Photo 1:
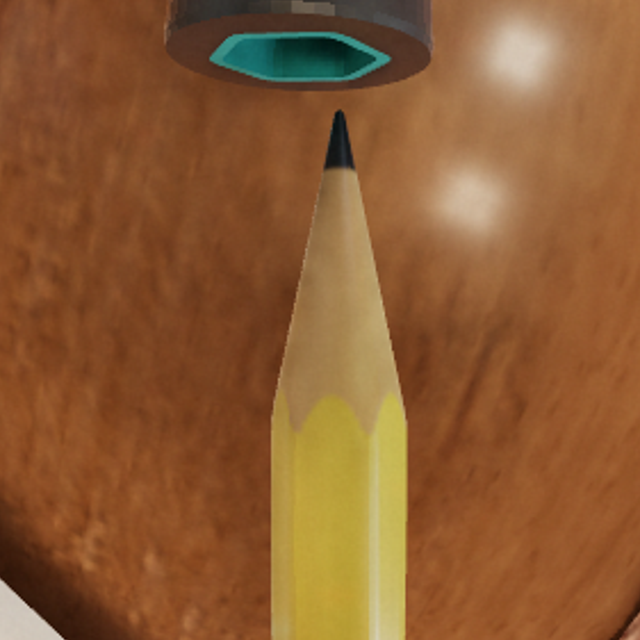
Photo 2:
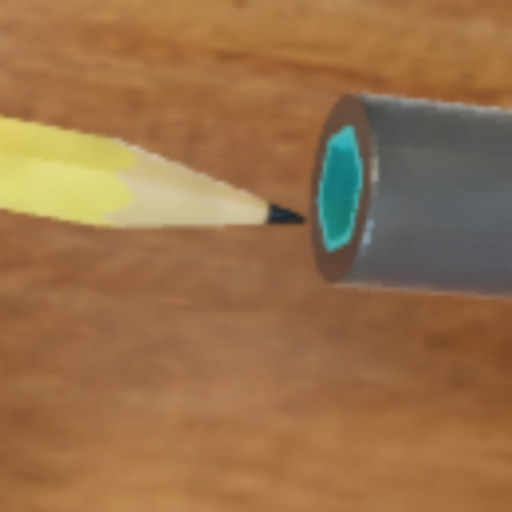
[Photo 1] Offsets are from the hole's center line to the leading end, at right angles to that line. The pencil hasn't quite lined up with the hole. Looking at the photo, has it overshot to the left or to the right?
It has overshot to the right.
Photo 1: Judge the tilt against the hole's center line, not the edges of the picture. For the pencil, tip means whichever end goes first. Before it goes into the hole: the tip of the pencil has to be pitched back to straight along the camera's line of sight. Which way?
Toward the lens
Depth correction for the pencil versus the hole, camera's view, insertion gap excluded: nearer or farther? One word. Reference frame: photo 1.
nearer
